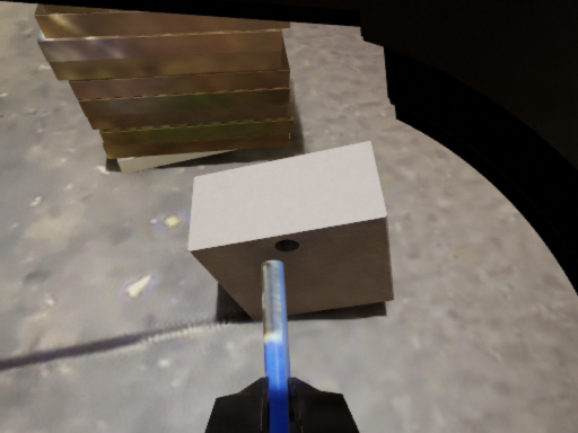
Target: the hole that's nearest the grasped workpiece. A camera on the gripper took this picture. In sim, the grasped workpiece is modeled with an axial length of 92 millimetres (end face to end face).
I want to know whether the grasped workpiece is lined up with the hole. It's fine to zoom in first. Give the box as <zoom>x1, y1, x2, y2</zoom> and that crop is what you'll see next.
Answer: <zoom>220, 230, 340, 350</zoom>
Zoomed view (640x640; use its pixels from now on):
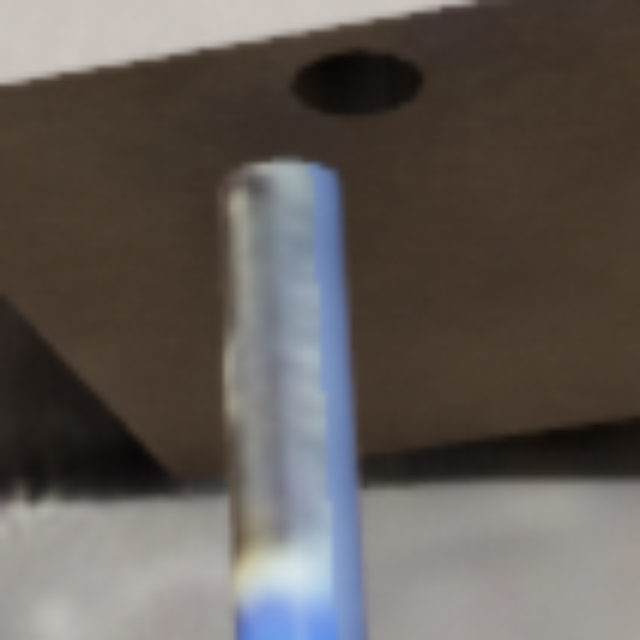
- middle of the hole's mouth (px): (357, 84)
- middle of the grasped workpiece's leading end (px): (279, 186)
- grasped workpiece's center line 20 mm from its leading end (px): (293, 470)
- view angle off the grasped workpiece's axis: 66°
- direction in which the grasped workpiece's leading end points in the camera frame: [-0.06, -0.86, 0.51]
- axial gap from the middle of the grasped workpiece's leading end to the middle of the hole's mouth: 5 mm
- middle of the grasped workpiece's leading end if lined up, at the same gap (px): (361, 150)
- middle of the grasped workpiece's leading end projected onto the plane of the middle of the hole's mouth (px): (277, 120)
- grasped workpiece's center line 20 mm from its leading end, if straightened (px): (290, 464)
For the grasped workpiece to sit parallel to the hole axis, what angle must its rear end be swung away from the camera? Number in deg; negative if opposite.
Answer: -3
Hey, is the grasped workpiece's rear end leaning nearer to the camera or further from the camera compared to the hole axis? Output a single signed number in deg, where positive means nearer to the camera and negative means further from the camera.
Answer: -3
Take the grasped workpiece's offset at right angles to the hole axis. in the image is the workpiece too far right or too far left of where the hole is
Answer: too far left
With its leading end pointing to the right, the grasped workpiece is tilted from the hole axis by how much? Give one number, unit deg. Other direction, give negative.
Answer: 0
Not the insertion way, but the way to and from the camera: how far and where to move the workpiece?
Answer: 5 mm closer to the camera
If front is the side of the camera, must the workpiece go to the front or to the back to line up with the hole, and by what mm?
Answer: To the front, 5 mm.
